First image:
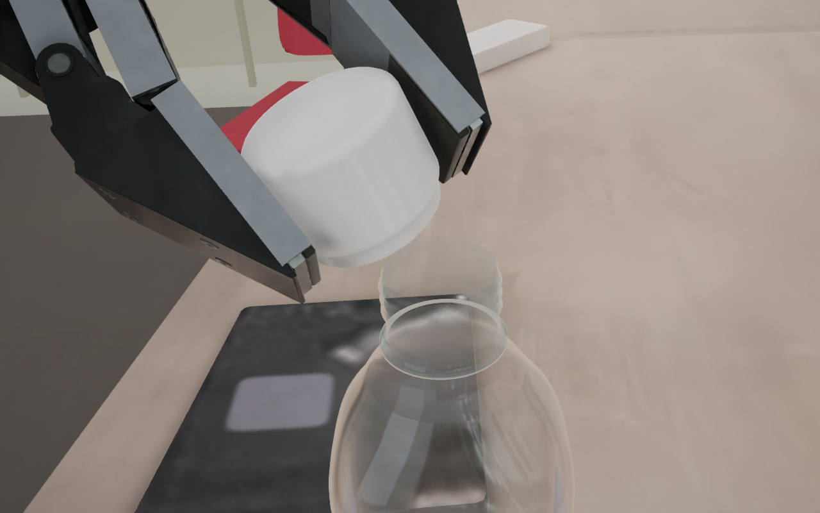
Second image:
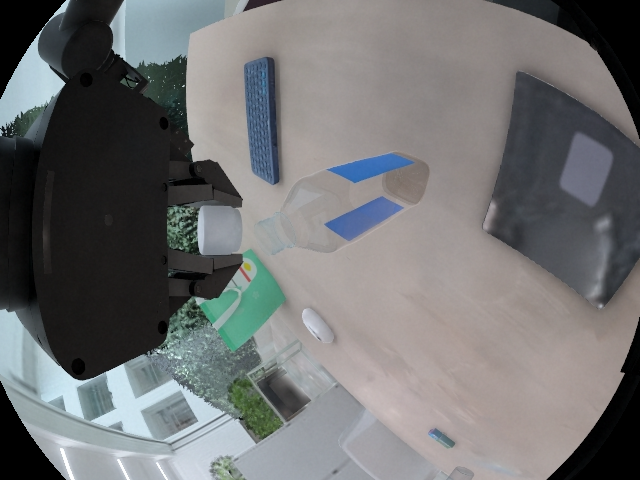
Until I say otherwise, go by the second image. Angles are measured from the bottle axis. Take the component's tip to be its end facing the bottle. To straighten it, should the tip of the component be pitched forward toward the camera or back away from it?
The tip should be pitched forward toward the camera.
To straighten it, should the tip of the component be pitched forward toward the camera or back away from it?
The tip should be pitched forward toward the camera.
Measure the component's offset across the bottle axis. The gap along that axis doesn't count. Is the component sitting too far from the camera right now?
No
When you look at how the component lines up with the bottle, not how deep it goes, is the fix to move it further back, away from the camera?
Yes
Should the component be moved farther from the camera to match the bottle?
Yes
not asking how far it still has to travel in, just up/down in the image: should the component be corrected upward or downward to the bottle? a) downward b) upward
a
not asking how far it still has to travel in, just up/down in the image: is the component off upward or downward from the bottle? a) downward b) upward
b
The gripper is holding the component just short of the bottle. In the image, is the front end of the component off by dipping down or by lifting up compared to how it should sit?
down
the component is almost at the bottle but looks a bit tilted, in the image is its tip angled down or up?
its tip is angled down.
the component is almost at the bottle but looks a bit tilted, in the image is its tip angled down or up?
its tip is angled down.
